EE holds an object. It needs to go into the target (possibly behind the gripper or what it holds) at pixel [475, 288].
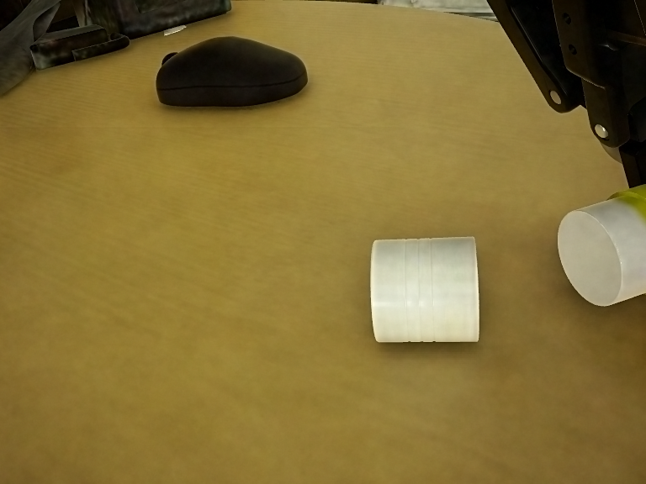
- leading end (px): (587, 258)
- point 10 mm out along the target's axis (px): (512, 287)
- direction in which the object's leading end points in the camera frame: [-0.94, 0.27, -0.21]
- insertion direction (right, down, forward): [-0.98, 0.03, 0.18]
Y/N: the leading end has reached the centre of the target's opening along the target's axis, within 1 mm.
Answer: no
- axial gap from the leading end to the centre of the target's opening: 29.0 mm
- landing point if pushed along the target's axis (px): (475, 261)
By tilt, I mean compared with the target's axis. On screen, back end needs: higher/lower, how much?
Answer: Lower, 15.1°
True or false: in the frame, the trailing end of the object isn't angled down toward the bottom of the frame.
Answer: True
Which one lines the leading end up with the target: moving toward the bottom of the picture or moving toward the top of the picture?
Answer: down
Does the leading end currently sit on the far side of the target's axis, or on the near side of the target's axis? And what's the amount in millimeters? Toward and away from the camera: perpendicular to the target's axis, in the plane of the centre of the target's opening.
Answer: Can't tell exactly from this view: somewhere between 9.0 mm to the near side and 13.0 mm to the far side. I'd look again from closer, or from another side.
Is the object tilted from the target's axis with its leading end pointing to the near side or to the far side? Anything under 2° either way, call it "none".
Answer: near side
